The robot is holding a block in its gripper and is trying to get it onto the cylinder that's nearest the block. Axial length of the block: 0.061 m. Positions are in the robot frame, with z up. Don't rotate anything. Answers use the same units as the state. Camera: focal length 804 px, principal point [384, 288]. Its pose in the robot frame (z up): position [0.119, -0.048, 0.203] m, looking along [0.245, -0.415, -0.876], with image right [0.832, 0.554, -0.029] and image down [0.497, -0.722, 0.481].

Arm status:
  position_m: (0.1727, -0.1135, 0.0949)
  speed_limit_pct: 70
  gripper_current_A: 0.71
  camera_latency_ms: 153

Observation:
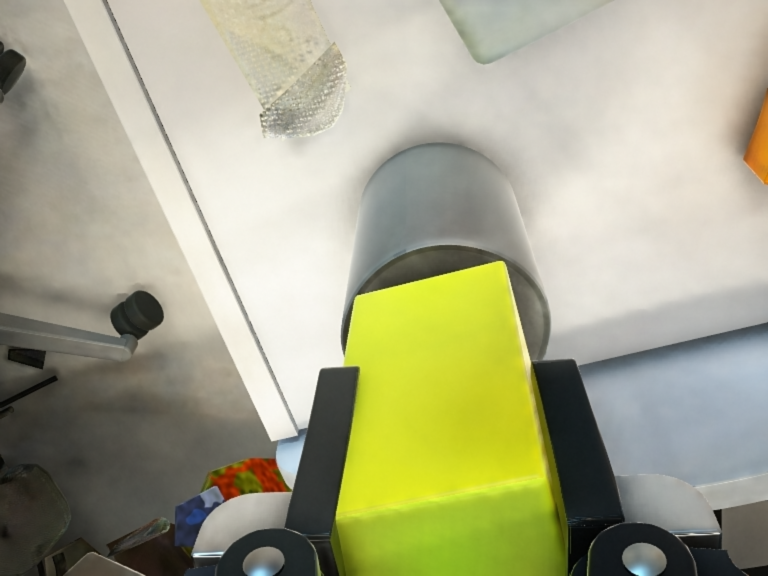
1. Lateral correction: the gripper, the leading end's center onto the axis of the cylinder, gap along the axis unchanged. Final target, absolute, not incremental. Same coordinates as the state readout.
(0.1748, -0.1165, 0.0949)

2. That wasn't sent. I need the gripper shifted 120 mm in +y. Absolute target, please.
(0.1727, 0.0065, 0.0949)
